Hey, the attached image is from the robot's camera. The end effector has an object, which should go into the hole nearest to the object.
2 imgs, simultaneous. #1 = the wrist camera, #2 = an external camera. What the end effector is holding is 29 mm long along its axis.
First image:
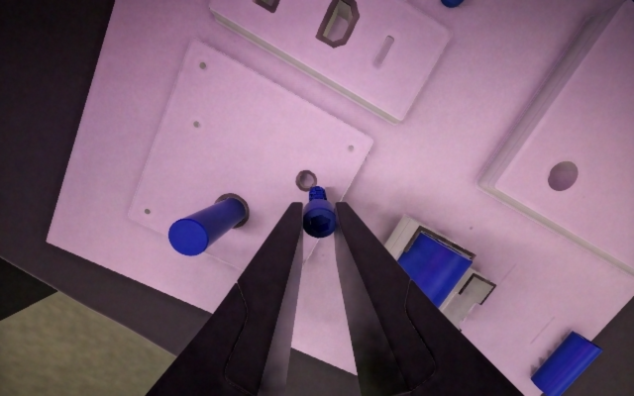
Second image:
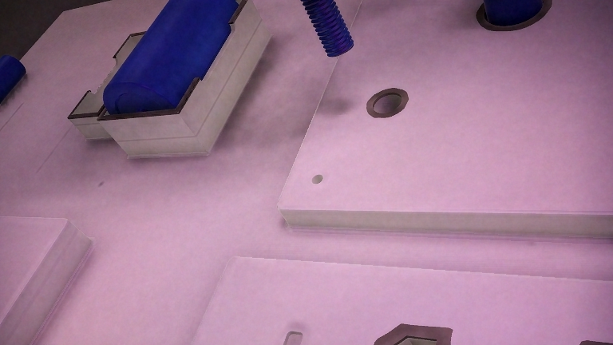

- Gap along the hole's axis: 20 mm
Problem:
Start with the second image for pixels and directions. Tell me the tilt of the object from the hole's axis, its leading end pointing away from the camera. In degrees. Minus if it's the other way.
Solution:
-13
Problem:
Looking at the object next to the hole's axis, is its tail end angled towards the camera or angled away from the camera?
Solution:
Away
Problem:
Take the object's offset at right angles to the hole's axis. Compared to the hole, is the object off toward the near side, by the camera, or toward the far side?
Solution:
Toward the far side, 4 mm.
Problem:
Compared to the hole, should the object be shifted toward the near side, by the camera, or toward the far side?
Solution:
Toward the near side, 4 mm.
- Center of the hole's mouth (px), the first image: (306, 181)
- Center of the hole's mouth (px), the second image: (387, 102)
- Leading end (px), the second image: (341, 50)
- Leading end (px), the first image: (317, 193)
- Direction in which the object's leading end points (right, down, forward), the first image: [-0.02, -0.41, 0.91]
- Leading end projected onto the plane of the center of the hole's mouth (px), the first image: (316, 187)
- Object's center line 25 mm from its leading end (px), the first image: (318, 219)
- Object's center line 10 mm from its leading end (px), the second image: (326, 17)
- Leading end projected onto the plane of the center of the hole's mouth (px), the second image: (364, 103)
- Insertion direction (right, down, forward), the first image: [-0.01, -0.19, 0.98]
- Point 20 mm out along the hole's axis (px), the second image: (365, 49)
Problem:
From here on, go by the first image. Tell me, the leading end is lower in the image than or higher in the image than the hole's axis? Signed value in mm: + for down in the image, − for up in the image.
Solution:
4
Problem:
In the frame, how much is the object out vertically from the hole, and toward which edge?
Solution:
4 mm, toward the bottom edge
